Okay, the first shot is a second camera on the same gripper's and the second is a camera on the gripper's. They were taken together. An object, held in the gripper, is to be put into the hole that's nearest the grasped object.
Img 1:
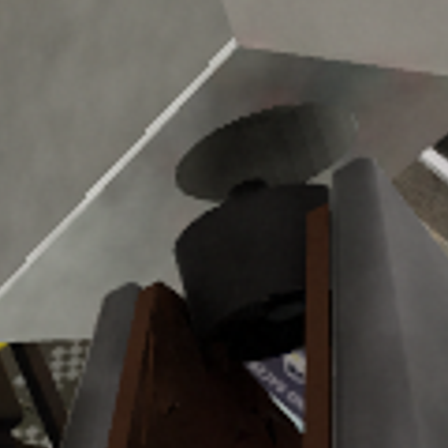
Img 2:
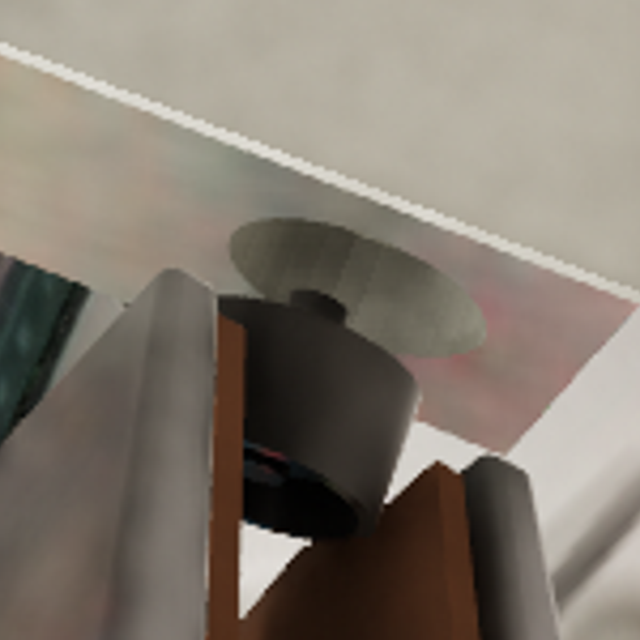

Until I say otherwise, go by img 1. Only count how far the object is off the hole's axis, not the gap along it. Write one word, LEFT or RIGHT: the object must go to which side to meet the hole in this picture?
RIGHT
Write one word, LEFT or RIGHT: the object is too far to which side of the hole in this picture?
LEFT
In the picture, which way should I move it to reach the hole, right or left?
right
